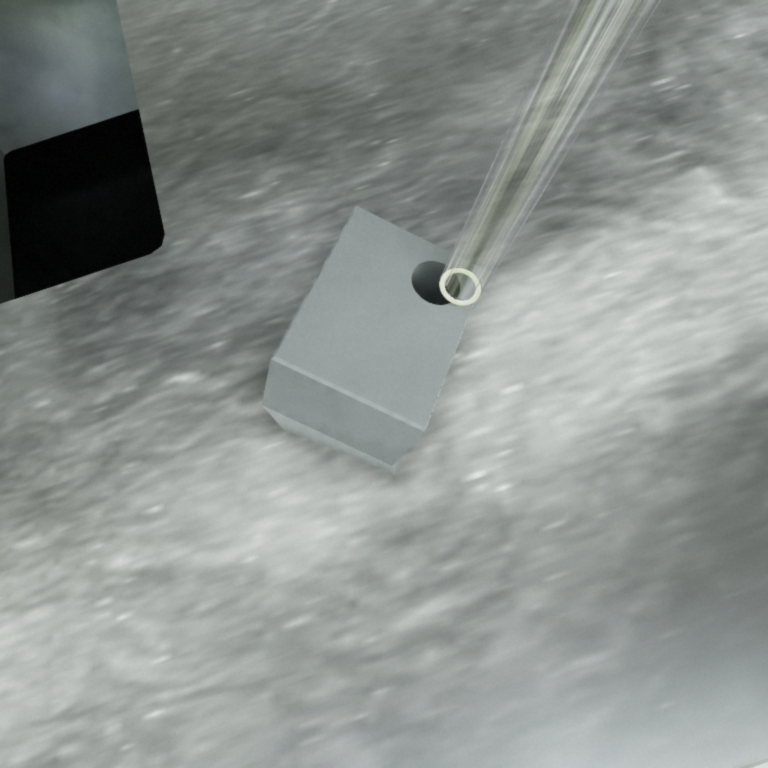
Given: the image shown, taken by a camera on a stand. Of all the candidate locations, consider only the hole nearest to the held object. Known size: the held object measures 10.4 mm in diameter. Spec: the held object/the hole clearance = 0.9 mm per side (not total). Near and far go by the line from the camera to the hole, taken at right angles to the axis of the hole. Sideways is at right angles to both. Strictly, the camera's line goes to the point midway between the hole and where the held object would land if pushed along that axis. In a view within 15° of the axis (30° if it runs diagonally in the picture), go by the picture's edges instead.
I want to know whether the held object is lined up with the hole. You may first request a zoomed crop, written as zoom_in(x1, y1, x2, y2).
zoom_in(380, 200, 570, 390)
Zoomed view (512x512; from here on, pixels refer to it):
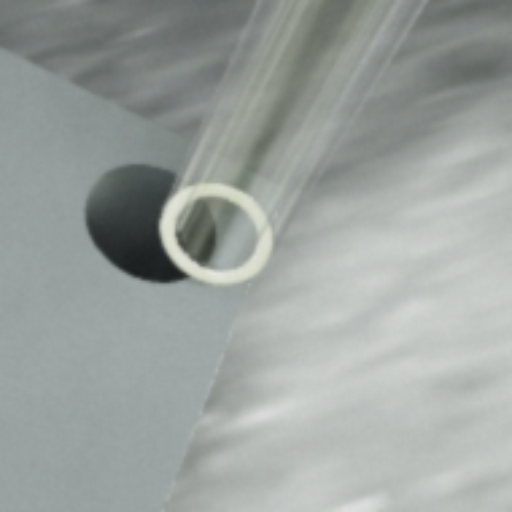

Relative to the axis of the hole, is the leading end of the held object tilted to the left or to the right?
right

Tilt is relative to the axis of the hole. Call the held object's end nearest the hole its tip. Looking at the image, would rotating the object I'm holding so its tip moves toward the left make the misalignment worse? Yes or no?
No

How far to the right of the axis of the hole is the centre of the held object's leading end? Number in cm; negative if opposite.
0.54

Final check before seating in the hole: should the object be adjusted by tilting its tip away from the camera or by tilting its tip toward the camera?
It should be adjusted by tilting its tip 6° toward the camera.

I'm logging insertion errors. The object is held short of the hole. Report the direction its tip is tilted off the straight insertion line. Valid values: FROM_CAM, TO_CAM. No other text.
FROM_CAM
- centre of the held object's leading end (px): [215, 234]
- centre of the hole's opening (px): [151, 222]
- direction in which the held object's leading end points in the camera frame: [-0.15, 0.35, 0.93]
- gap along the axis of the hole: 0.08 cm
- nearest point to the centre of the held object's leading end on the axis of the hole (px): [154, 217]
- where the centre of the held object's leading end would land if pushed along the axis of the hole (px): [212, 239]
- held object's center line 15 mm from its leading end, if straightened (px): [283, 133]
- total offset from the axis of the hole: 0.58 cm
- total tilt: 7°
